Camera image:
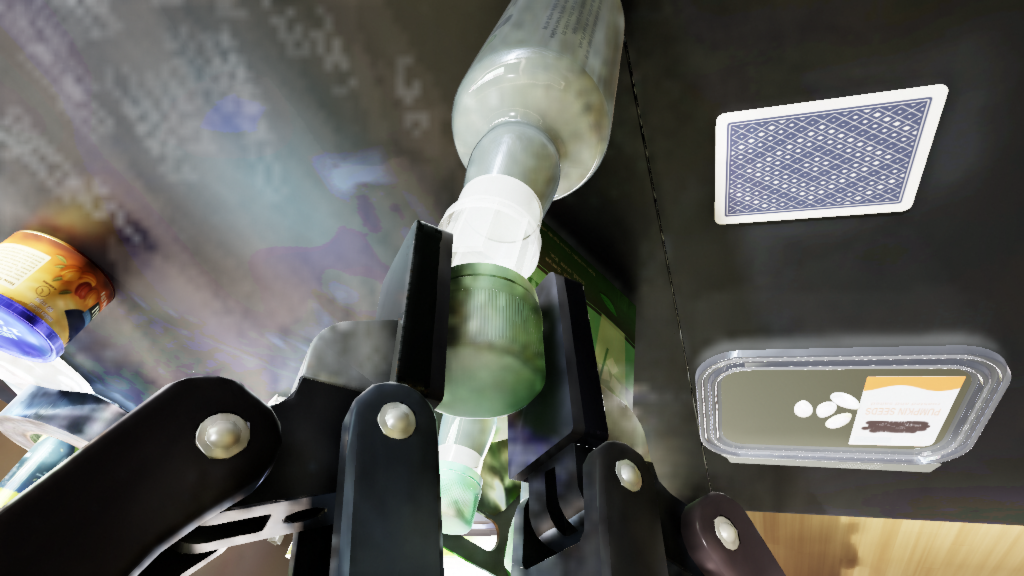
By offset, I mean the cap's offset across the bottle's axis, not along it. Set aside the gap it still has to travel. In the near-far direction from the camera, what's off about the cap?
It's too far from the camera.
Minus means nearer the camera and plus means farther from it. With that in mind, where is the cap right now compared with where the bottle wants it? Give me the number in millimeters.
+1.3 mm
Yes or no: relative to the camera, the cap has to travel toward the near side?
Yes
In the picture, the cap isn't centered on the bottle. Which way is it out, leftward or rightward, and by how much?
Rightward, 2.4 mm
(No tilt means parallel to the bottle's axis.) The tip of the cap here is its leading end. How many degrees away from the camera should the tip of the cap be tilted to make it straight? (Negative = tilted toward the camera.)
-4°
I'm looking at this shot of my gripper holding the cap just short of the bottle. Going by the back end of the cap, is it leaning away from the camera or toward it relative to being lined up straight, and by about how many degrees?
Toward the camera, 4°
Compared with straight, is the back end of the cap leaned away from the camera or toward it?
Toward the camera
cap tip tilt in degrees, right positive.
-13
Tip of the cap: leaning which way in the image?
Left
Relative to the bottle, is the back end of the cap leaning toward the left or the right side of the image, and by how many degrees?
Toward the right side, 13 degrees
